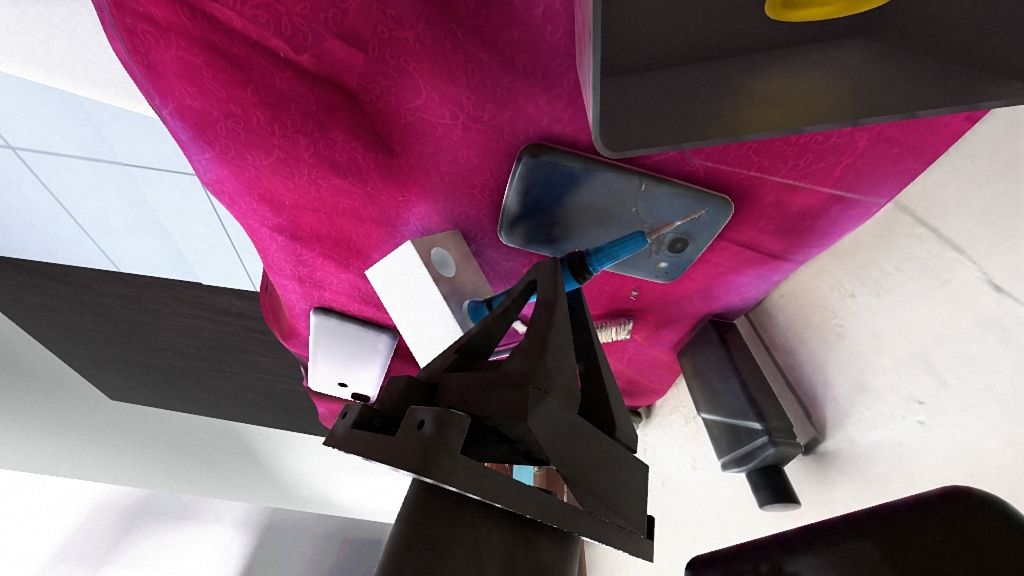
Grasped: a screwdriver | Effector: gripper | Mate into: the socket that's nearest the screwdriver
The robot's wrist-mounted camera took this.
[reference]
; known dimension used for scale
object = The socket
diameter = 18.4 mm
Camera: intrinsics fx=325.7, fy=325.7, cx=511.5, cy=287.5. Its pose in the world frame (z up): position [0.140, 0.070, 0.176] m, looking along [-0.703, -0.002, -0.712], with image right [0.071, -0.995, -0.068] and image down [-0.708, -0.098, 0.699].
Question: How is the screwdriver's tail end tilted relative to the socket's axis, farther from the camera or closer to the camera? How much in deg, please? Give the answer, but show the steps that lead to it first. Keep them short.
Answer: Leading end at [477, 313]
50 mm back along its center line: [552, 279]
If it were straight, that would be at [552, 277]
The difference has a component of 0.8 px closer to the camera
At about 0.72 px/mm, that's 0.8 / 0.72 = 1.1 mm
Its tail end leans asin(1.1 / 50) = 1° that way, so its leading end points farther from the camera
Answer: Closer, 1 degree

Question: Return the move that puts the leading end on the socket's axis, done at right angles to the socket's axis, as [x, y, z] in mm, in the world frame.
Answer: [0.9, 0.8, 1.3]

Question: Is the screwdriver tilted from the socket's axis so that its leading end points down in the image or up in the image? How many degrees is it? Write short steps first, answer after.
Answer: Leading end at [477, 313]
50 mm back along its center line: [552, 279]
If it were straight, that would be at [552, 277]
The difference has a component of 2.1 px down in the image
At about 2.02 px/mm, that's 2.1 / 2.02 = 1.0 mm
Its tail end leans asin(1.0 / 50) = 1° that way, so its leading end points up in the image
Answer: Up, 1 degree

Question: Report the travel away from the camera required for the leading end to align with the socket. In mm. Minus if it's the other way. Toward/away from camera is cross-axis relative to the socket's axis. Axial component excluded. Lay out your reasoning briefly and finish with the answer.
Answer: Leading end at [477, 313], socket at [473, 315]
Gap along the axis ≈ 1.4 mm
Pushed straight in, it lands at [475, 314]
Its miss has a component of 1.8 px farther from the camera
Scale that way ≈ 1.04 px/mm
Offset = 1.8 / 1.04 = 1.7 mm
Answer: -1.7

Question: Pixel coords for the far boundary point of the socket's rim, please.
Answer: [482, 311]

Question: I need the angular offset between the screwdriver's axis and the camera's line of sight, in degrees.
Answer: 54 degrees

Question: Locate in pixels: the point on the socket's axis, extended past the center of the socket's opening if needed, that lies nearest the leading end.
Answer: [475, 314]

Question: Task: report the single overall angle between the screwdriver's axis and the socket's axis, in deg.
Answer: 2 degrees
